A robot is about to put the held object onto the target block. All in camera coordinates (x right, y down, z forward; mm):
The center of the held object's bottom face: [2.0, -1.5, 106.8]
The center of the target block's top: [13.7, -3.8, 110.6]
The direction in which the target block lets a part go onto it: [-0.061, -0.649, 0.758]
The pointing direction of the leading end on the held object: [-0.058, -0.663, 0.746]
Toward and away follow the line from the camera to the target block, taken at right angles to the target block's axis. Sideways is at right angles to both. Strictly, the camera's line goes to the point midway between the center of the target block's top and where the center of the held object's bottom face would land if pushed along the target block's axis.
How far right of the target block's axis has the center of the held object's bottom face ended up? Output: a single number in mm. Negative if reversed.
-11.6
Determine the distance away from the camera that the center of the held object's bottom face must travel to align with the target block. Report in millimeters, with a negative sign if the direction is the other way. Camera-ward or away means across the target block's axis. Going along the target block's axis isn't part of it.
3.0
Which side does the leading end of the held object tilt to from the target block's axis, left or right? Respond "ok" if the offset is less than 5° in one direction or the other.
ok
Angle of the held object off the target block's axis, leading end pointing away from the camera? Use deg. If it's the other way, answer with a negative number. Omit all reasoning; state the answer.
-1
